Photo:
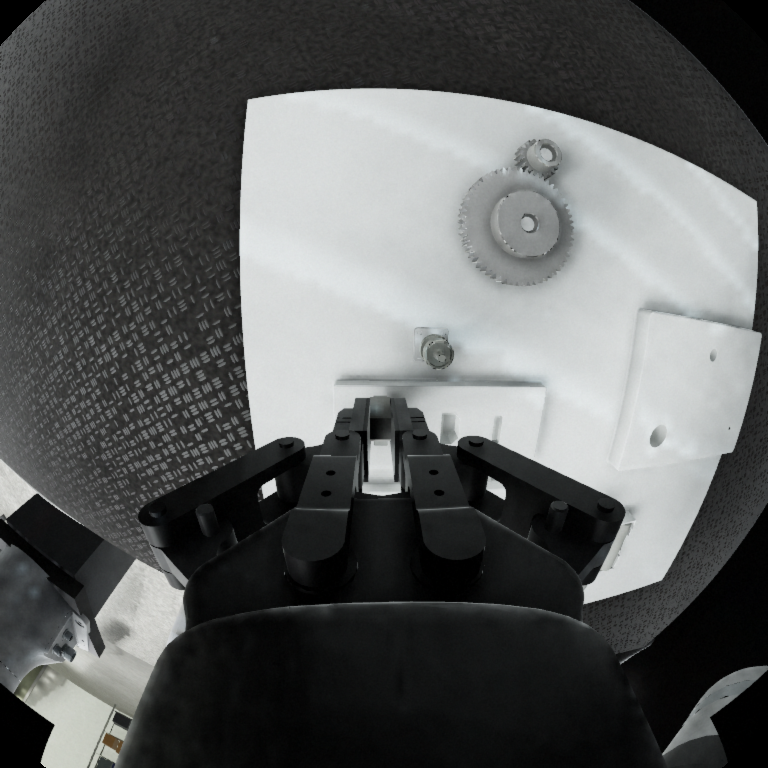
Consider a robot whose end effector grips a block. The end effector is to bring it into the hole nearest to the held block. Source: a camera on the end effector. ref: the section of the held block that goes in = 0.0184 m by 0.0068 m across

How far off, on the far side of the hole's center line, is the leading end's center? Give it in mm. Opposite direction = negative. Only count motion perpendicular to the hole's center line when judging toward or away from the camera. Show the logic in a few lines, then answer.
Leading end at (380, 413), hole at (381, 429)
Gap along the axis ≈ 7.6 mm
Pushed straight in, it lands at (380, 407)
Its miss has a component of 21.5 px to the near side
Scale that way ≈ 1.74 px/mm
Offset = 21.5 / 1.74 = 12.4 mm
Final answer: -12.4

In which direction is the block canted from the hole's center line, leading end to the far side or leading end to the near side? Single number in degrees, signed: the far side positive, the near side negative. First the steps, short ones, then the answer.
Leading end at (380, 413)
20 mm back along its center line: (380, 425)
If it were straight, that would be at (380, 430)
The difference has a component of 5.1 px to the near side
At about 2.03 px/mm, that's 5.1 / 2.03 = 2.5 mm
Its rear end leans asin(2.5 / 20) = 7° that way, so its leading end points to the far side
Final answer: 7

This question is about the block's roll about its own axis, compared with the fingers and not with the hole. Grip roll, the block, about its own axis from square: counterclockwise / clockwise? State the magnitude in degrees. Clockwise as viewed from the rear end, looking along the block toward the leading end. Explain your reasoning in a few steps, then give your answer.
Across its leading end, its midline runs from (373, 413) to (387, 413)
Square in the fingers, that would run from (373, 413) to (387, 413)
So it's rolled about 0°
Final answer: 0 degrees

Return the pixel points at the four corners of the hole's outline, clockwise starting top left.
(374, 412), (388, 412), (387, 445), (373, 445)

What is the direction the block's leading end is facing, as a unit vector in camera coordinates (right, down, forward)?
[-0.01, -0.18, 0.98]

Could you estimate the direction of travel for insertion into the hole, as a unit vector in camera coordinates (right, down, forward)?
[-0.01, -0.30, 0.95]

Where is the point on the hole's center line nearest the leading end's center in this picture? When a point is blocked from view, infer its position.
(381, 435)
